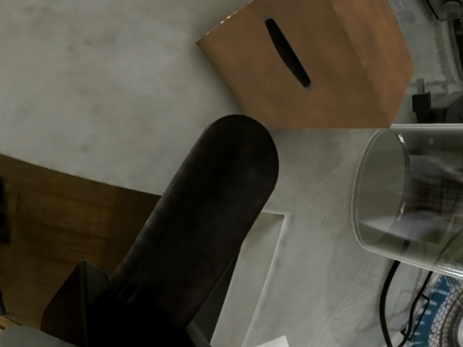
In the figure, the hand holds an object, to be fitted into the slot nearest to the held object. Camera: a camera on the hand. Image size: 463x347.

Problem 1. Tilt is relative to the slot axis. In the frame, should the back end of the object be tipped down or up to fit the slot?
up

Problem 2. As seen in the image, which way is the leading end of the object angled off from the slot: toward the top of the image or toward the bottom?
top

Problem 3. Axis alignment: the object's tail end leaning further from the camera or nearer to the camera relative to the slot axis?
nearer

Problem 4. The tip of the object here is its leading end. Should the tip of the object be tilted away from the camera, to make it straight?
No

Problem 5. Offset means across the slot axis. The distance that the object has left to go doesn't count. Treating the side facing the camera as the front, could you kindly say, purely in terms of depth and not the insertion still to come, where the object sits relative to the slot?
In front of it

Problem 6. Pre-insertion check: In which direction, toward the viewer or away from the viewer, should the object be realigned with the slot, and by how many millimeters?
Away from the viewer, 1.9 mm
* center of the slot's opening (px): (287,54)
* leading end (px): (261,127)
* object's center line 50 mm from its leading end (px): (154,298)
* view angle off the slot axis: 46 degrees
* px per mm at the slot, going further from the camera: 2.1
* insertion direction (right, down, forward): [0.68, -0.64, 0.34]
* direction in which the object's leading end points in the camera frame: [0.51, -0.77, 0.37]
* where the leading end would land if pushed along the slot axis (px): (312,75)
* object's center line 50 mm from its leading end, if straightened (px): (118,267)
